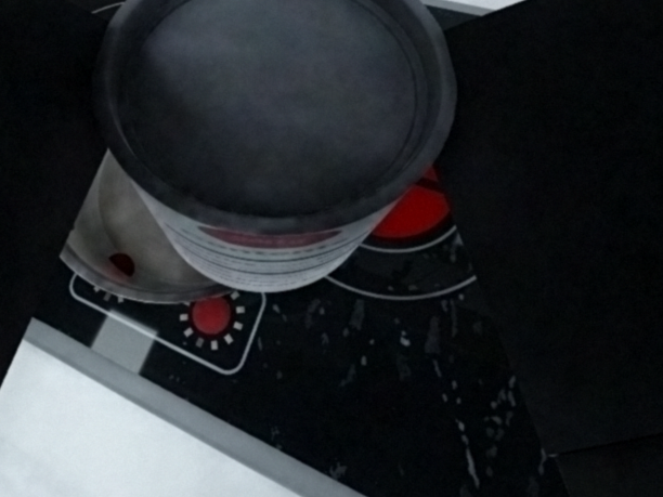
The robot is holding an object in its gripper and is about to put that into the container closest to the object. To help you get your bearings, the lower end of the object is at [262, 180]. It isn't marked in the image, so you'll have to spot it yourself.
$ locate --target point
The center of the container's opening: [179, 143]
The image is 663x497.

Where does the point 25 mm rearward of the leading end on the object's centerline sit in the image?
[265, 139]

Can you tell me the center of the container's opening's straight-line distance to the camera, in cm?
13.6 cm

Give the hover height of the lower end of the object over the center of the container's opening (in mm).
3 mm

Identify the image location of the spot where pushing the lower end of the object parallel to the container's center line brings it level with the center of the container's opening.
[263, 183]

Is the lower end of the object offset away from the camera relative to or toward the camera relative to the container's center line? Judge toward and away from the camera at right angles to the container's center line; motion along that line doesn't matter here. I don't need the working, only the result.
toward

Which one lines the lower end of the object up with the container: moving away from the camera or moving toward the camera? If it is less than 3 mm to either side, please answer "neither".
away

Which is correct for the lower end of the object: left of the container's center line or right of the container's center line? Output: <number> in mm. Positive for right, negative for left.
20

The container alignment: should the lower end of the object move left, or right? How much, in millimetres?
left, 20 mm

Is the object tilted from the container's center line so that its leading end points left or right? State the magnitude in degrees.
left, 4.6 degrees

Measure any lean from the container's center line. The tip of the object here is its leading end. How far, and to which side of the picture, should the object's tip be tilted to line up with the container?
4.6° to the right
